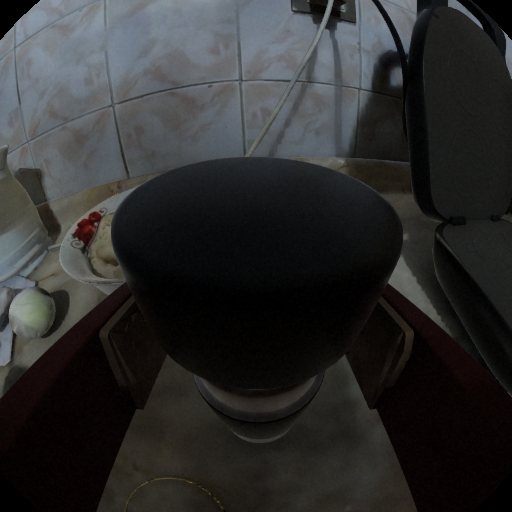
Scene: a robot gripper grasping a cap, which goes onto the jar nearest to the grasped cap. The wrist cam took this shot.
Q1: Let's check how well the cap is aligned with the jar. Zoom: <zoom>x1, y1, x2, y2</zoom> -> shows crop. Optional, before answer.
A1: <zoom>140, 170, 450, 480</zoom>
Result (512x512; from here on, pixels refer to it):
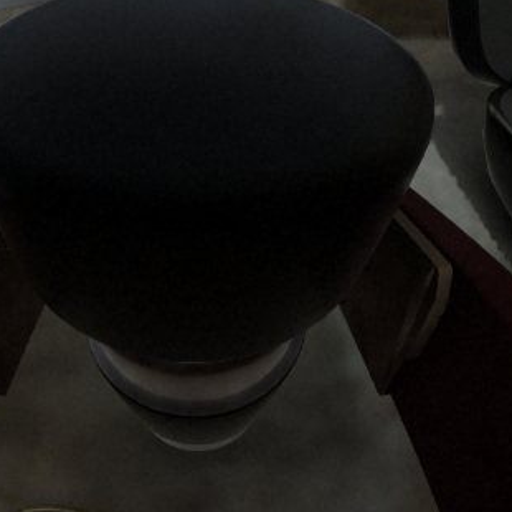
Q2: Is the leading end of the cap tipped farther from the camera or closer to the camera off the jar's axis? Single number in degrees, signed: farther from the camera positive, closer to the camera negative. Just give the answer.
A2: -1
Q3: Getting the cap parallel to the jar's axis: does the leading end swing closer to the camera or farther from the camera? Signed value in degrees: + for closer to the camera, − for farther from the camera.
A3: -1
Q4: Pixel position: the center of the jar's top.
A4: [192, 252]
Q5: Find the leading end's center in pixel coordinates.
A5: [191, 185]
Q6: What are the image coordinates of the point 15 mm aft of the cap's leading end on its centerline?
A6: [193, 90]
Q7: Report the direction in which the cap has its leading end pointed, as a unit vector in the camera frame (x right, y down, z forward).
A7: [-0.02, 0.79, 0.61]
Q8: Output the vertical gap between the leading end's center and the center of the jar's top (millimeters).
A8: 15.6
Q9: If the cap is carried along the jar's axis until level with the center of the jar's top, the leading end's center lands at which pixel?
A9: [194, 250]
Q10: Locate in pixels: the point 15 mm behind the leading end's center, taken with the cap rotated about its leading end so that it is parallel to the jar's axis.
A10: [186, 91]
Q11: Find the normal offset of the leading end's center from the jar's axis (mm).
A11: 0.5
